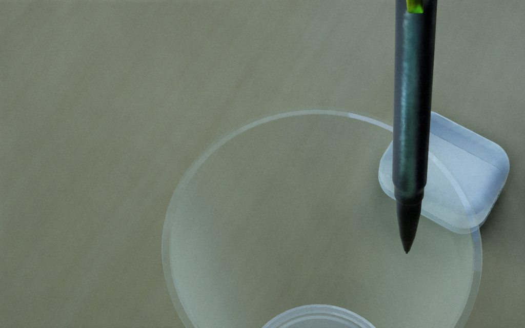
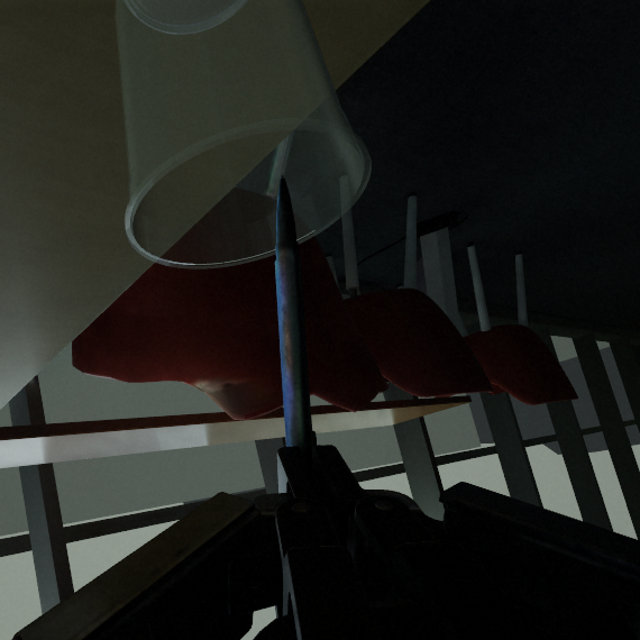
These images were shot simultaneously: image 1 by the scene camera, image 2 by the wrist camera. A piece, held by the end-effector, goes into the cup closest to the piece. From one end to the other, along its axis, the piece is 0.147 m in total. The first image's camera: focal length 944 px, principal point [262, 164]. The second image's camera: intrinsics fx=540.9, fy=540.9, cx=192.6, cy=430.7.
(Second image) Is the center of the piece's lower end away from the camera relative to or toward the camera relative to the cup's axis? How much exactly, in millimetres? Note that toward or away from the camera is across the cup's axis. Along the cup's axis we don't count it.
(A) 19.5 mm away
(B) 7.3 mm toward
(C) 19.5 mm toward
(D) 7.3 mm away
C

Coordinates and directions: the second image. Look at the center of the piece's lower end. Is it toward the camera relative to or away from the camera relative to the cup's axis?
Toward

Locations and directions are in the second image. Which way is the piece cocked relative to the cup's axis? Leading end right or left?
Right

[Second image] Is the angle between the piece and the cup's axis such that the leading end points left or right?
Right

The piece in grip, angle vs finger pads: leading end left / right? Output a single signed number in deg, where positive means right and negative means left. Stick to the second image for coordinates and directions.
0

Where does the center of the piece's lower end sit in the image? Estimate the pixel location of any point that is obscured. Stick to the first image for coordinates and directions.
[406, 252]

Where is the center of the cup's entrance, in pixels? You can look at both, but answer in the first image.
[320, 238]

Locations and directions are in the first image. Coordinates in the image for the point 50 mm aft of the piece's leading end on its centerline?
[409, 129]

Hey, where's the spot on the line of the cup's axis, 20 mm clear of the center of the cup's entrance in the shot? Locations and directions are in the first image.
[321, 202]

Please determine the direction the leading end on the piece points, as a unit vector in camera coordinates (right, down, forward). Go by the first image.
[0.10, 0.67, 0.73]

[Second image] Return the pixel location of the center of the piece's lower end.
[282, 175]

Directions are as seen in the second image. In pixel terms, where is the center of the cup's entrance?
[246, 210]

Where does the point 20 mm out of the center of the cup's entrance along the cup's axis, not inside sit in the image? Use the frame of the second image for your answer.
[257, 257]

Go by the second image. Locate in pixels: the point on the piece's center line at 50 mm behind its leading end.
[290, 314]

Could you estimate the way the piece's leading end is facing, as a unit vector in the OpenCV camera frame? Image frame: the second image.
[-0.04, -0.99, 0.11]

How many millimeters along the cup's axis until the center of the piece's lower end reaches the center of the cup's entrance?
2.4 mm

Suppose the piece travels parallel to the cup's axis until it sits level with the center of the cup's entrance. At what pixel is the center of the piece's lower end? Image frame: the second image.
[280, 169]

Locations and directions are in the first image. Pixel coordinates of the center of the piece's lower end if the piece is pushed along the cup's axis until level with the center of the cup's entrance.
[406, 256]
